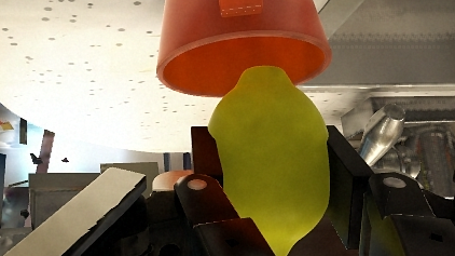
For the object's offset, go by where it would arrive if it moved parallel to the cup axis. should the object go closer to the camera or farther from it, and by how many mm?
farther from the camera, 2.6 mm
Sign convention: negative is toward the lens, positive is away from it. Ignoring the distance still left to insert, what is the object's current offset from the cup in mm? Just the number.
-2.6
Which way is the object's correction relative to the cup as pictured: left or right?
Left
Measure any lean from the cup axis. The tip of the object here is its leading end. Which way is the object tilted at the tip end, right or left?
Right
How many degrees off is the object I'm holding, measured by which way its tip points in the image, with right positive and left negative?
4°
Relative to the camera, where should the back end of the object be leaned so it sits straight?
Toward the camera
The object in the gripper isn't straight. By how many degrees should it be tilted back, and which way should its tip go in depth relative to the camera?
5°, tip away from the camera
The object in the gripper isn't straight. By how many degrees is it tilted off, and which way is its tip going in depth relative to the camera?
5°, tip toward the camera
